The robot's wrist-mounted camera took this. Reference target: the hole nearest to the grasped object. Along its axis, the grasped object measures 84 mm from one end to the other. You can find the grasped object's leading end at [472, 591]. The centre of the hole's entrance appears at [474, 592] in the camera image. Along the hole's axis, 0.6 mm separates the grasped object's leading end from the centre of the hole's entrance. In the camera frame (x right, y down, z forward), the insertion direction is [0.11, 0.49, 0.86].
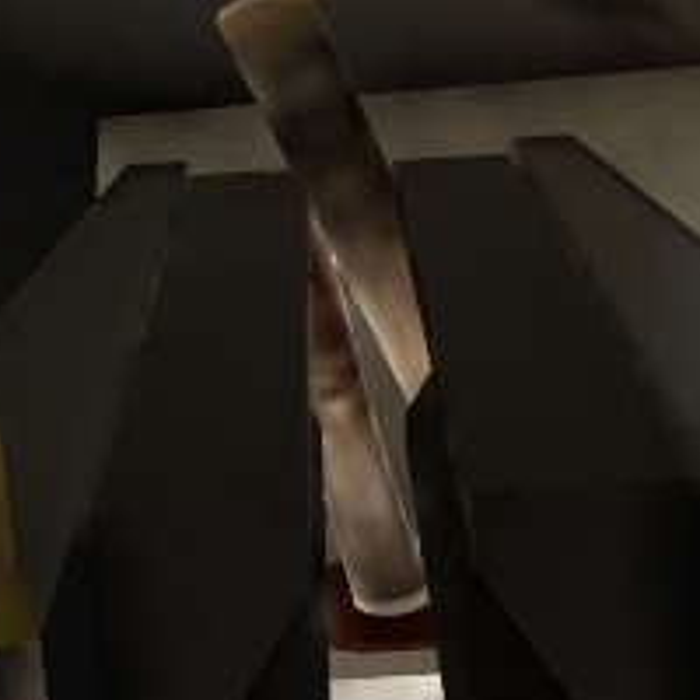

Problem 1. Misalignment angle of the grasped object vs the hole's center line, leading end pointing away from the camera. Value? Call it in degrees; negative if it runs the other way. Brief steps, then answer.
Leading end at [472, 591]
50 mm back along its center line: [360, 319]
If it were straight, that would be at [456, 247]
The difference has a component of 59.5 px towards the camera
At about 10.87 px/mm, that's 59.5 / 10.87 = 5.5 mm
Its back end leans asin(5.5 / 50) = 6° that way, so its leading end points away from the camera
Answer: 6
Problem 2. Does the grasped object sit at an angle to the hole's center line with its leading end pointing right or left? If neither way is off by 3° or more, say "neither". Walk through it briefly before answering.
Leading end at [472, 591]
50 mm back along its center line: [360, 319]
If it were straight, that would be at [456, 247]
The difference has a component of 98.6 px left
At about 13.82 px/mm, that's 98.6 / 13.82 = 7.1 mm
Its back end leans asin(7.1 / 50) = 8° that way, so its leading end points right
Answer: Right
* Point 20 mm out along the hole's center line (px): [469, 476]
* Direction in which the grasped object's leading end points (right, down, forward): [0.25, 0.38, 0.89]
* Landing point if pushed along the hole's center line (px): [472, 594]
